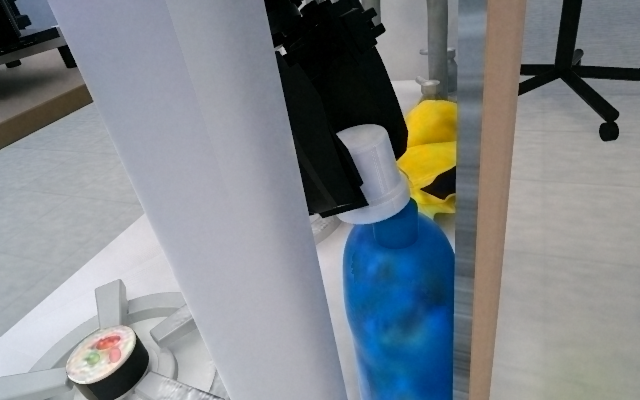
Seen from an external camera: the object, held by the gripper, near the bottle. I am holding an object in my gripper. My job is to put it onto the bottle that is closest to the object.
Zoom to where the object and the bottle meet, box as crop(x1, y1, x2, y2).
crop(270, 100, 410, 240)
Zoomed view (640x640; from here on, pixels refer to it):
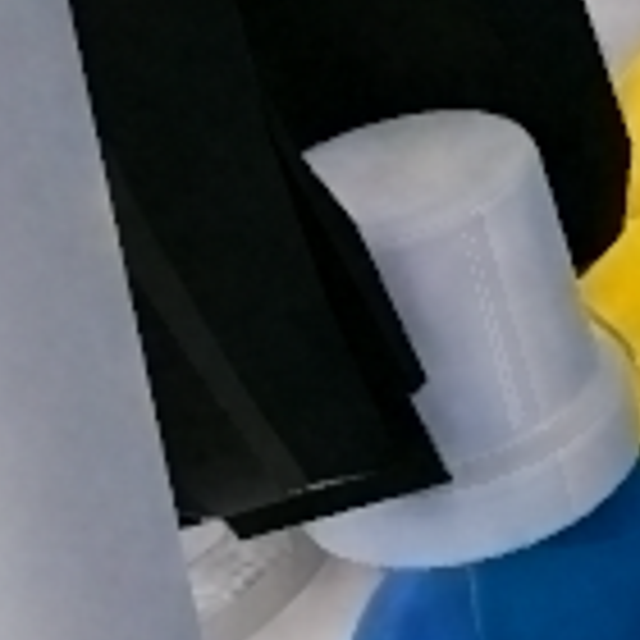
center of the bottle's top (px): (566, 484)
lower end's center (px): (466, 465)
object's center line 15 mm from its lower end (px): (415, 284)
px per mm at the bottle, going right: 13.9
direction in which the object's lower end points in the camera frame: [0.29, 0.83, 0.48]
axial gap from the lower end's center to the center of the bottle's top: 0.3 cm
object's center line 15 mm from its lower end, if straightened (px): (445, 284)
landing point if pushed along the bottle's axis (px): (471, 503)
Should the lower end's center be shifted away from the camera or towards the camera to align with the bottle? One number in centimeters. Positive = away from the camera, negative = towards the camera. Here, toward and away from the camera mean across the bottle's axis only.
0.1
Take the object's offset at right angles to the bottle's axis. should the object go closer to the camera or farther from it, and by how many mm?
farther from the camera, 1 mm
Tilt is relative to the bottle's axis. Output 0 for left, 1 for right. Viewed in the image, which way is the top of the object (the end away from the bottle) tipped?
0
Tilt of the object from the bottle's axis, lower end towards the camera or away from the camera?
towards
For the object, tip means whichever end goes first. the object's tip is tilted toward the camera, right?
yes
